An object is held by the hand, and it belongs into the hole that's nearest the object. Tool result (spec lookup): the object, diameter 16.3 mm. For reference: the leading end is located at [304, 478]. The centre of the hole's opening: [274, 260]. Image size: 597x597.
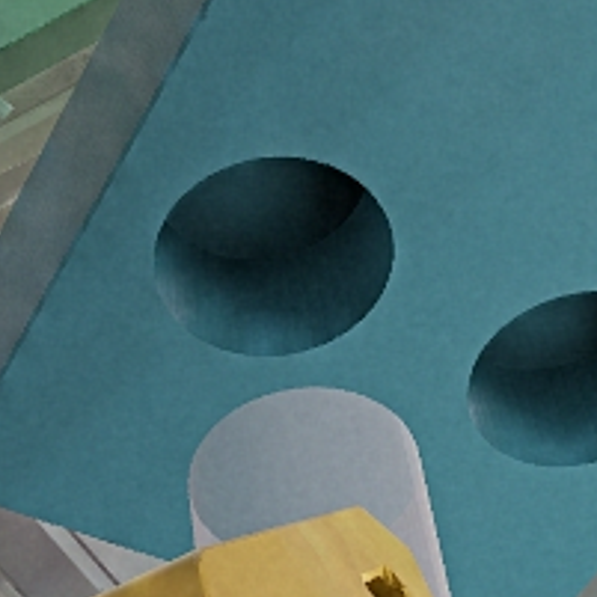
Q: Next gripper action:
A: Shift the object 4.4 mm further from the camera. Then slide it straight in.

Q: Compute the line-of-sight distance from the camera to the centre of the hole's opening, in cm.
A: 15.6 cm

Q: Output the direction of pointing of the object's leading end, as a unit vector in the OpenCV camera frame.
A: [-0.09, -0.65, 0.75]

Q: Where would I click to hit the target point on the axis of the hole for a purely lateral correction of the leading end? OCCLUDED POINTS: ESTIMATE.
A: [314, 522]

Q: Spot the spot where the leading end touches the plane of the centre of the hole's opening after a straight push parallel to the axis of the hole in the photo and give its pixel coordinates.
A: [264, 218]
